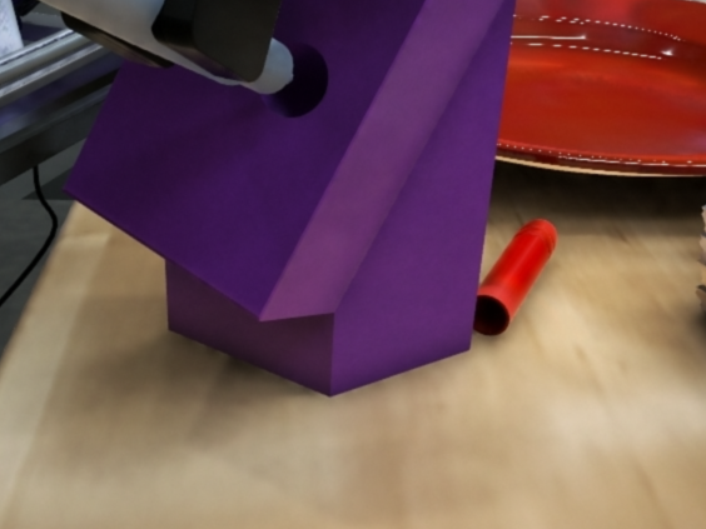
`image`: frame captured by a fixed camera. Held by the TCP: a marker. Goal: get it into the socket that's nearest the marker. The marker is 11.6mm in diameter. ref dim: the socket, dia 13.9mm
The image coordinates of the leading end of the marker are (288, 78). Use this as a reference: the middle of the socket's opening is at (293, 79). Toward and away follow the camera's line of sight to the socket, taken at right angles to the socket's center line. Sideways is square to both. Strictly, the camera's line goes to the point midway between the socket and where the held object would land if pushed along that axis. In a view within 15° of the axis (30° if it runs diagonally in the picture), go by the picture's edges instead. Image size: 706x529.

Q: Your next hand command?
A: It's lined up and straight, so guide it straight in.
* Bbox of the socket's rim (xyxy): [258, 42, 328, 117]
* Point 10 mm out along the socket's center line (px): (270, 69)
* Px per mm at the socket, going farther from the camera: 4.9
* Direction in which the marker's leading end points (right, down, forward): [0.36, 0.03, 0.93]
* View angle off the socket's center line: 26 degrees
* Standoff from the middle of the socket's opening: 2.3 mm
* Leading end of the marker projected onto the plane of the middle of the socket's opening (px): (293, 80)
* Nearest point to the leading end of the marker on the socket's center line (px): (288, 77)
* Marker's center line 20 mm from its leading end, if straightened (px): (238, 54)
